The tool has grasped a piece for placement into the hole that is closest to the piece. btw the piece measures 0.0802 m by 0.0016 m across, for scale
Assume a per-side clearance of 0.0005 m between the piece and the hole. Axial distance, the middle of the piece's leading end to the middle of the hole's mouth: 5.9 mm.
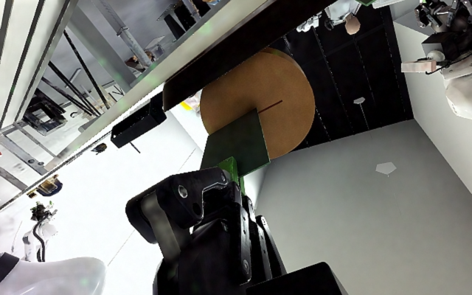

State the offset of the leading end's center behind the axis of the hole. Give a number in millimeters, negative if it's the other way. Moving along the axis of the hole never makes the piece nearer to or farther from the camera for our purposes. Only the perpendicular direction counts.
+19.1

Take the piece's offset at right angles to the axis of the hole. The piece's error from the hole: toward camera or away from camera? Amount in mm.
Away from camera, 19.1 mm.

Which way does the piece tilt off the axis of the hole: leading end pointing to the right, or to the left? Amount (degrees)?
left, 9°

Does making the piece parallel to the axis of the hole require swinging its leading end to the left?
no

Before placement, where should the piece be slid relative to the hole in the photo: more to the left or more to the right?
It should be slid more to the right.

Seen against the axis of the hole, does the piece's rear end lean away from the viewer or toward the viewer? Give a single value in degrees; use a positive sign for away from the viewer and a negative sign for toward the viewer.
-3

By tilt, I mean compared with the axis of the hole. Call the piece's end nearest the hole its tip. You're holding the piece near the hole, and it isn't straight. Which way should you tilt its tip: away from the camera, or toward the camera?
toward
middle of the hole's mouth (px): (254, 114)
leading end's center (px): (231, 122)
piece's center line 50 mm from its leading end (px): (230, 141)
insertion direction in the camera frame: [0.17, -0.54, 0.83]
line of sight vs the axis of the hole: 24°
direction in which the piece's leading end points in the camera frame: [0.00, -0.54, 0.84]
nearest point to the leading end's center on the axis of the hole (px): (254, 116)
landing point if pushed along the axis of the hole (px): (232, 120)
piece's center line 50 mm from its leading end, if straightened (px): (223, 141)
